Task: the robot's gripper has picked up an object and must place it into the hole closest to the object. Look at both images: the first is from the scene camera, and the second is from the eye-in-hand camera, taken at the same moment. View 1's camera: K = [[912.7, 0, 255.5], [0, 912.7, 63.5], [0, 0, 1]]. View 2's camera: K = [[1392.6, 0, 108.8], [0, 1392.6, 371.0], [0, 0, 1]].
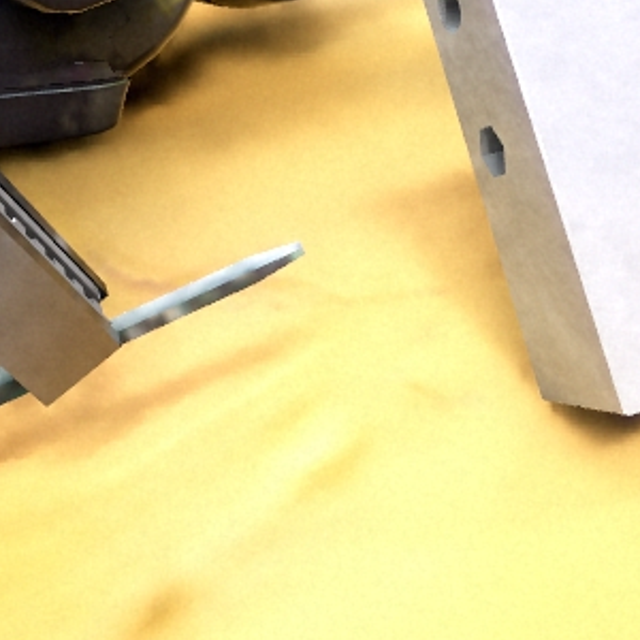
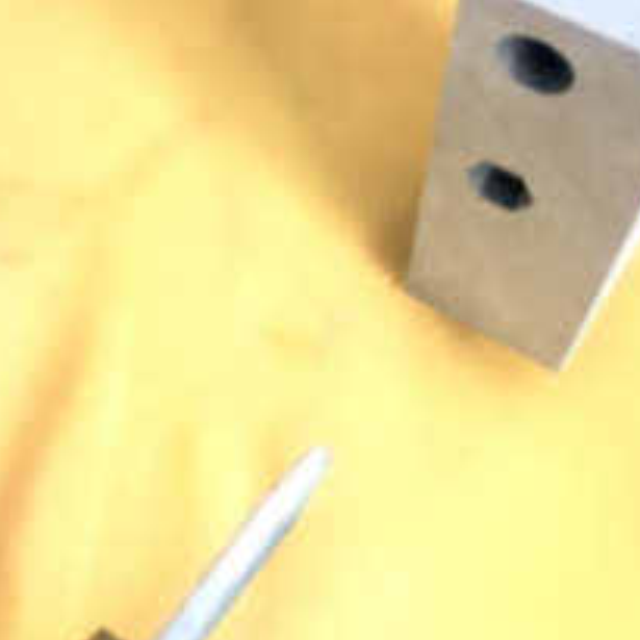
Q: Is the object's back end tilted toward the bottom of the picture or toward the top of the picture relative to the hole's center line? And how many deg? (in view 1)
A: Down, 11°
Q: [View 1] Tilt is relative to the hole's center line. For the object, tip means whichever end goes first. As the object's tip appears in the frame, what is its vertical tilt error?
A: Tip tilted up
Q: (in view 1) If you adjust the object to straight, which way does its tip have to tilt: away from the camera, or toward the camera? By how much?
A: Away from the camera, 6 degrees
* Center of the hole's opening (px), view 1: (492, 151)
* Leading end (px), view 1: (301, 247)
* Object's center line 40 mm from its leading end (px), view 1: (42, 366)
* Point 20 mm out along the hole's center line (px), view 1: (372, 179)
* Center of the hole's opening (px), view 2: (499, 186)
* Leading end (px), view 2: (323, 450)
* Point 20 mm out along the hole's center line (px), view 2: (403, 338)
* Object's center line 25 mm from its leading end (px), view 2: (178, 638)
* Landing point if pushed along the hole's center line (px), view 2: (475, 209)
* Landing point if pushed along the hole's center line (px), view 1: (500, 198)
